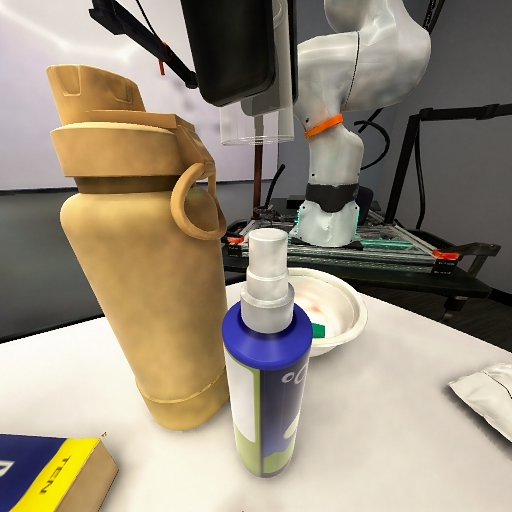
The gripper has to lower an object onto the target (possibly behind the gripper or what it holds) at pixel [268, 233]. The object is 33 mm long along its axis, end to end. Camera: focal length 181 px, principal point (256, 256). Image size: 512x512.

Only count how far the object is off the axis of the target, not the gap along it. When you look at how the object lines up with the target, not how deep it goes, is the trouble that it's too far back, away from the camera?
Yes

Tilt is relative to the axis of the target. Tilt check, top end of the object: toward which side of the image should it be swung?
Right

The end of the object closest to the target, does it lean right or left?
It leans right.

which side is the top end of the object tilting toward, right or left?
left

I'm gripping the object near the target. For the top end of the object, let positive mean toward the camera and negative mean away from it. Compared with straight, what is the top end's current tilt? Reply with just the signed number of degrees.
4

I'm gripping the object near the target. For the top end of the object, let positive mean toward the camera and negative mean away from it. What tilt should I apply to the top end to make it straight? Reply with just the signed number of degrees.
-4

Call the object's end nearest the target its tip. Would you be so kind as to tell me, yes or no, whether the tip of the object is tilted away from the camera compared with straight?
Yes

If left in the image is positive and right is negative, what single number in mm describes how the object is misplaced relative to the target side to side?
+4.4 mm

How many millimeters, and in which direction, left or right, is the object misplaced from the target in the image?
4.4 mm, left

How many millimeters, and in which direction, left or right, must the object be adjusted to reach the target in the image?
4.4 mm, right
